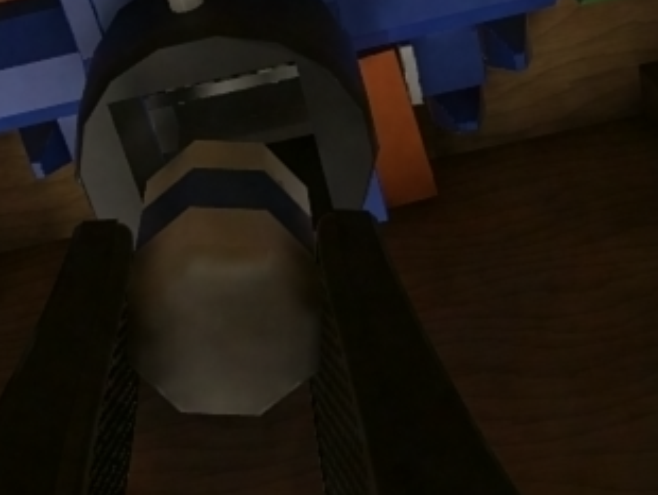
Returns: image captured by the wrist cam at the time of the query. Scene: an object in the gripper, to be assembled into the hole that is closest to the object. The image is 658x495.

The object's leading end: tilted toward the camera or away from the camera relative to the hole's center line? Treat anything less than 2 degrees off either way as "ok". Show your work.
If it were straight, the object would be seen about 37° from end-on
It's seen about 29° from end-on
Its tail end leans 37 - 29 = 8° toward the camera, so its leading end points away from the camera
=> away
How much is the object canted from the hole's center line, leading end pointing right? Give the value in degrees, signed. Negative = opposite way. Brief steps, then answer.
Leading end at [225, 206]
30 mm back along its center line: [224, 343]
If it were straight, that would be at [226, 373]
The difference has a component of 2.0 px left
At about 8.97 px/mm, that's 2.0 / 8.97 = 0.2 mm
Its tail end leans asin(0.2 / 30) = 0° that way
=> 0
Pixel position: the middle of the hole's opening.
[225, 166]
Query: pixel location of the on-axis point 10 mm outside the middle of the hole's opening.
[226, 208]
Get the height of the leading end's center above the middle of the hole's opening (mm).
9.0 mm
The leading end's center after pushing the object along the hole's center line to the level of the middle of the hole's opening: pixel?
[225, 169]
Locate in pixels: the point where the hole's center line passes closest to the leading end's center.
[226, 204]
